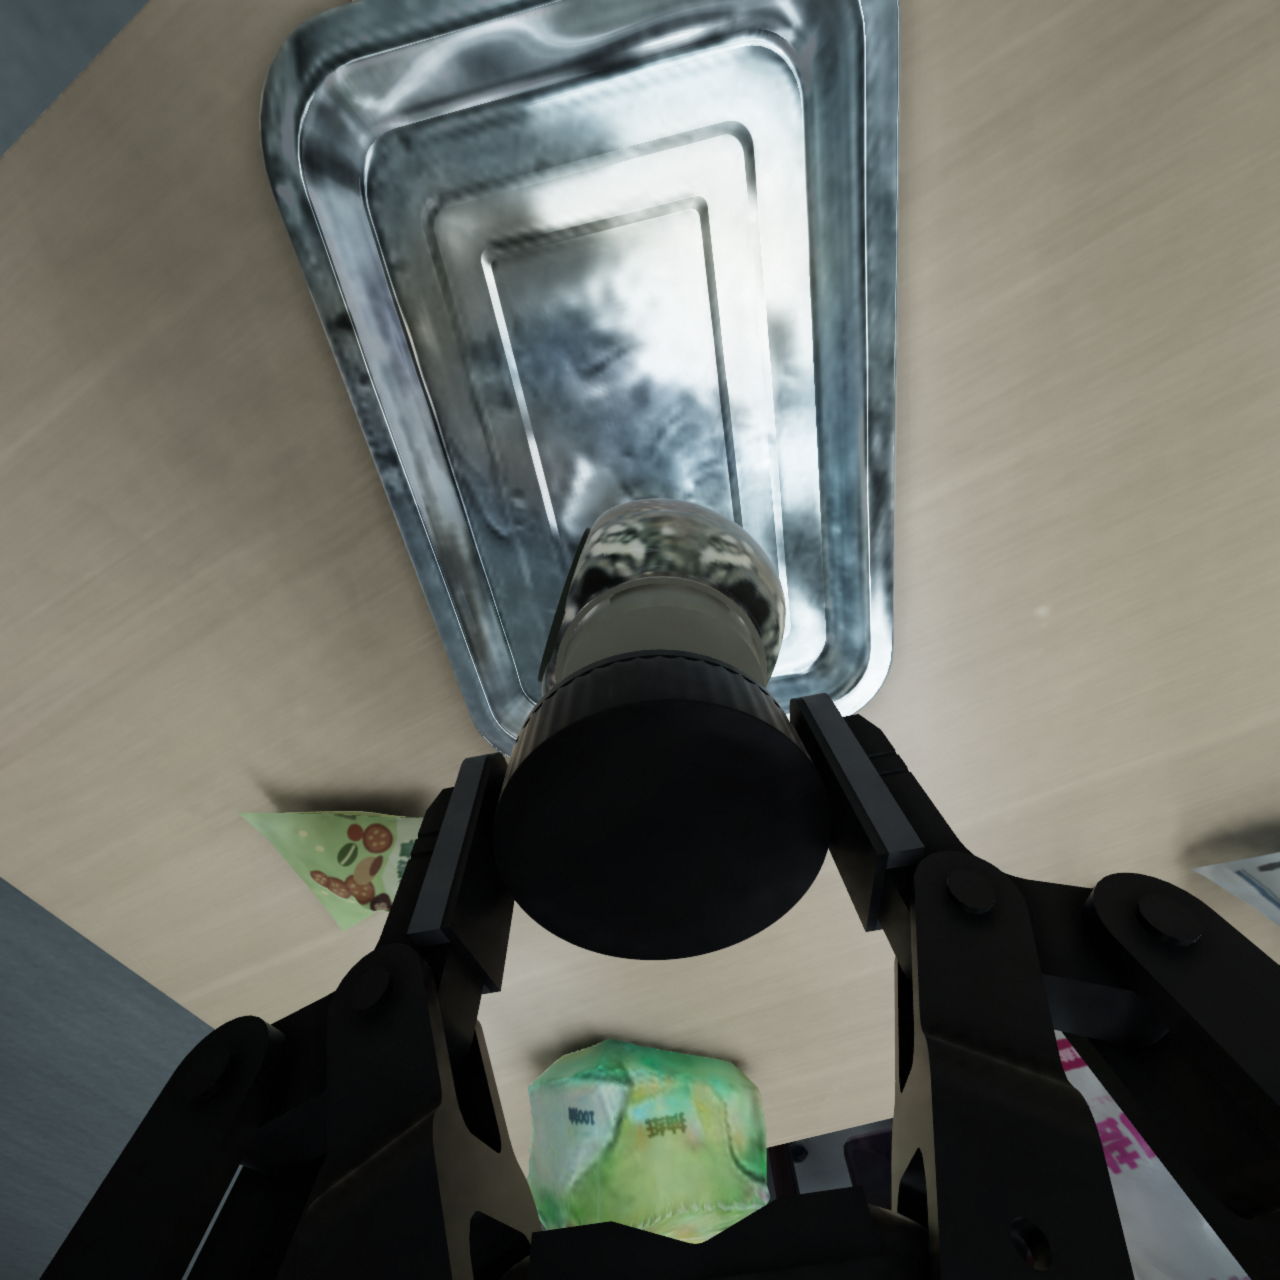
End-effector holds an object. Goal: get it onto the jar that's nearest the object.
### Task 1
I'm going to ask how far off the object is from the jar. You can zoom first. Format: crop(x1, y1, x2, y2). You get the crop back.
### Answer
crop(340, 510, 810, 980)
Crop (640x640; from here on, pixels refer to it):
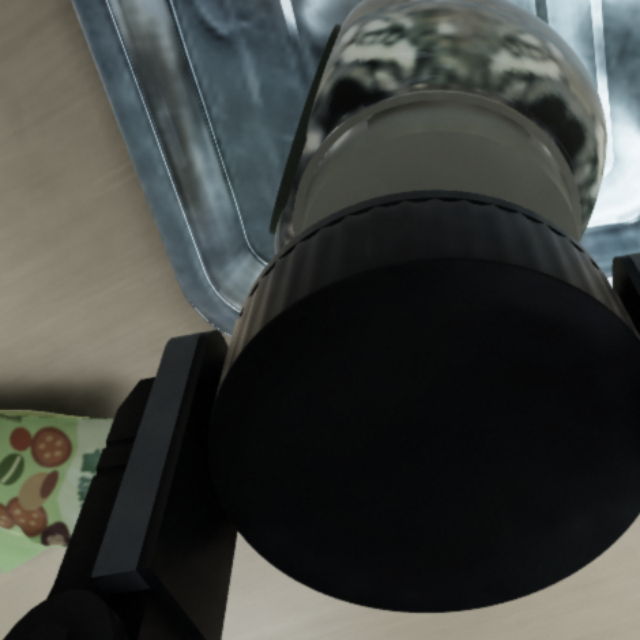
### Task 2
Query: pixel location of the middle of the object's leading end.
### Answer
(429, 366)
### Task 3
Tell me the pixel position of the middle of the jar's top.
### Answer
(439, 263)
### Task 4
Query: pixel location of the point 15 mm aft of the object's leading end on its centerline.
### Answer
(436, 435)
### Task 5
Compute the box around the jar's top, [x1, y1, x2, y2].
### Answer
[300, 131, 578, 376]
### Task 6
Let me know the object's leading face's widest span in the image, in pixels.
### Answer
390 px
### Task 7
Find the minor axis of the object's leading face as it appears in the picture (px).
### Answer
317 px
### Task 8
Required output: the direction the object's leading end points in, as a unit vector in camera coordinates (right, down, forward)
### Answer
[-0.04, -0.38, 0.92]
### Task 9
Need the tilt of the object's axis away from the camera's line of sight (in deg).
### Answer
39 degrees
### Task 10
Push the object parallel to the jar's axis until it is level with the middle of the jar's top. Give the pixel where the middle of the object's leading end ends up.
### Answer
(428, 281)
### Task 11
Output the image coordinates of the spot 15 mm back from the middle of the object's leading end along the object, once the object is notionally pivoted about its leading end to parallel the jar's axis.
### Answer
(430, 435)
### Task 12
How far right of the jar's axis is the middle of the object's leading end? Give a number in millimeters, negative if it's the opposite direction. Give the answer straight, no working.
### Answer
-2.2
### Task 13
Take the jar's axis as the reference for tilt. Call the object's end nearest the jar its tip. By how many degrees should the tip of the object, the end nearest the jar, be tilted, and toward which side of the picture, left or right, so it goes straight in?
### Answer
3° to the right
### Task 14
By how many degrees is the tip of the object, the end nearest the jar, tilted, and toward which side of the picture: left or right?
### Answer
3° to the left
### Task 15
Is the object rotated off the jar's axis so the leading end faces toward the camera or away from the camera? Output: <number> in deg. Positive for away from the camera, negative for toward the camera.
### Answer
0
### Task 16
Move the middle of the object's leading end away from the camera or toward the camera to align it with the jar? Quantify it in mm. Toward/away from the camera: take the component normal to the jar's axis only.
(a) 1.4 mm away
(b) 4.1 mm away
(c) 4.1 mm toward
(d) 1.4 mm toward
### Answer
c
